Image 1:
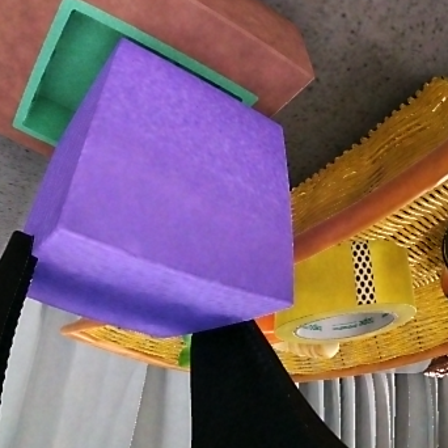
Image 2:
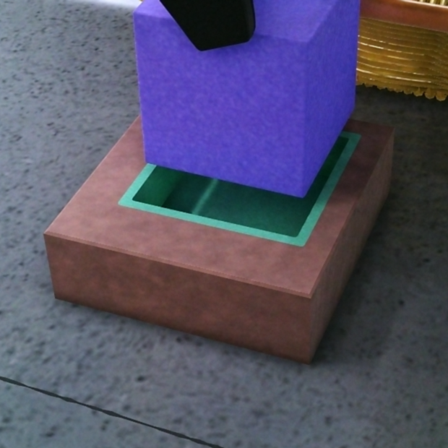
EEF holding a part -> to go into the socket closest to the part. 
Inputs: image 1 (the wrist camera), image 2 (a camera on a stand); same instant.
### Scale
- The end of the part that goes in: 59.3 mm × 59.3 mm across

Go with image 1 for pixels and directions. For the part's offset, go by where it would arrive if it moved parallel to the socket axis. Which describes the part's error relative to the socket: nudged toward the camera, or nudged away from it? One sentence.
It's nudged away from the camera.

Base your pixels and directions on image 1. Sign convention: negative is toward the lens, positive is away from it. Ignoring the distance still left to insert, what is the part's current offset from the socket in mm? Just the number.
2.9

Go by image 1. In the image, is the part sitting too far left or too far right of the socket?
Right

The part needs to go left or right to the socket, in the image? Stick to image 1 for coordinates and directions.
Left

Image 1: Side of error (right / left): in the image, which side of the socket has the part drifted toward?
Right
